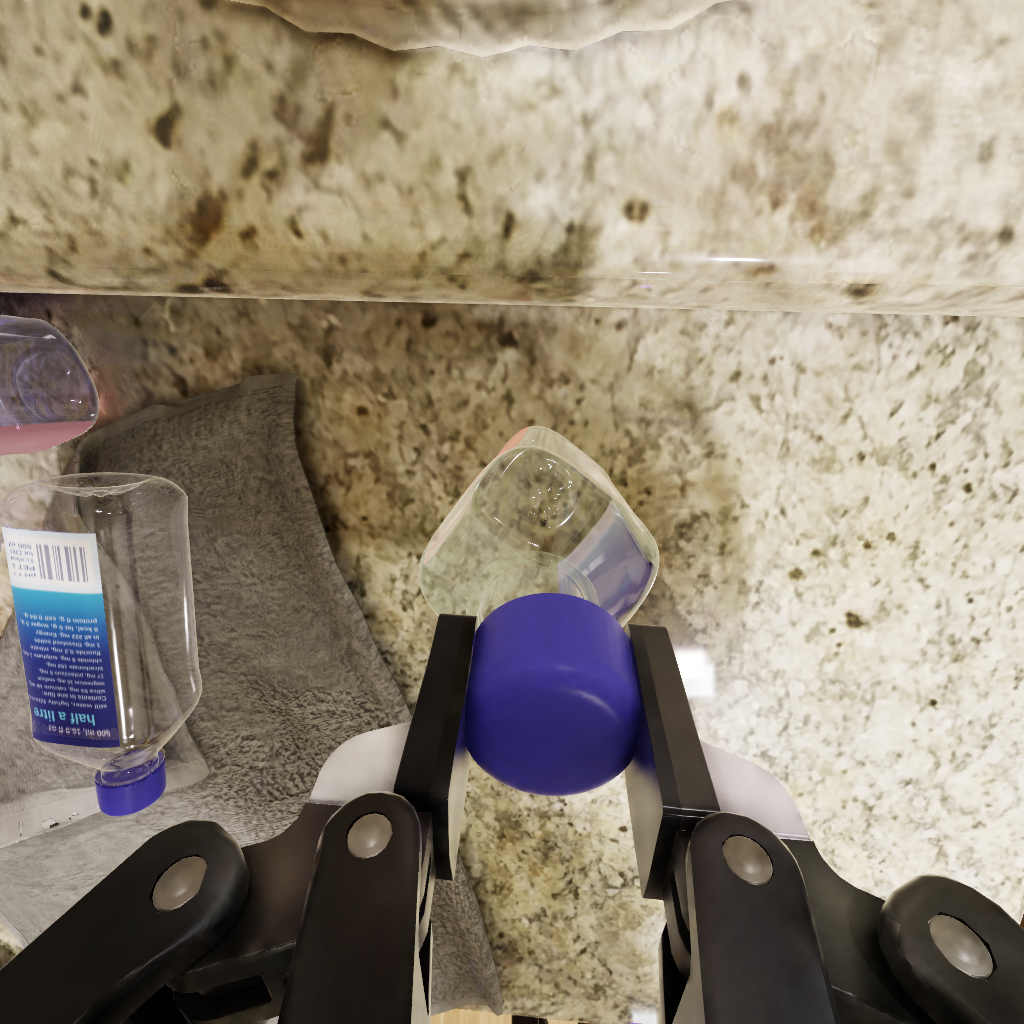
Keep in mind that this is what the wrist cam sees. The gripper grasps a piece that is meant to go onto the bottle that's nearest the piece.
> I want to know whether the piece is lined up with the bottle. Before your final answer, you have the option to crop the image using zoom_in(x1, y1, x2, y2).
zoom_in(390, 510, 700, 820)
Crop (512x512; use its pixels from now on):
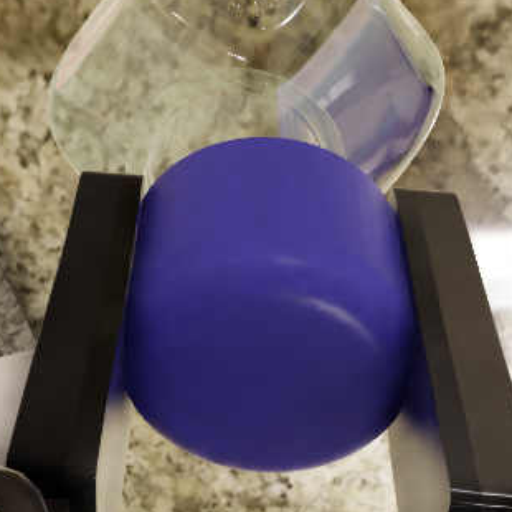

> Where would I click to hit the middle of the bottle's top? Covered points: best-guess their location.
(232, 221)

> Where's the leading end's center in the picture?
(264, 246)

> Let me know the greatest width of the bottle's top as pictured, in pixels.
202 px

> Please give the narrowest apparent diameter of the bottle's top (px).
184 px

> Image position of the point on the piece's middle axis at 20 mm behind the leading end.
(265, 386)

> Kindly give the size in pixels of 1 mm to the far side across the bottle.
7.2

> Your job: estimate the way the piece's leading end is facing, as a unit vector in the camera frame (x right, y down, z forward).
[0.06, -0.42, 0.90]

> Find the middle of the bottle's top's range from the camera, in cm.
11.2 cm

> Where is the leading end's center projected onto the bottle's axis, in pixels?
(230, 250)

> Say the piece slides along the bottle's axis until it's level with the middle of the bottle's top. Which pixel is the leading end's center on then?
(264, 217)

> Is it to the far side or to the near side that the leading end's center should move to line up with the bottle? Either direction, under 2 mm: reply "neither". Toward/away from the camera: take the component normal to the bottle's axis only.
neither

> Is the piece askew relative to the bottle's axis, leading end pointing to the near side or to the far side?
near side

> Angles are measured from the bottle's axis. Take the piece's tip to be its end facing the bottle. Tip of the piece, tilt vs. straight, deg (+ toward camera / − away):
12°

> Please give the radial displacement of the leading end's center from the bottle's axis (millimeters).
4.1 mm
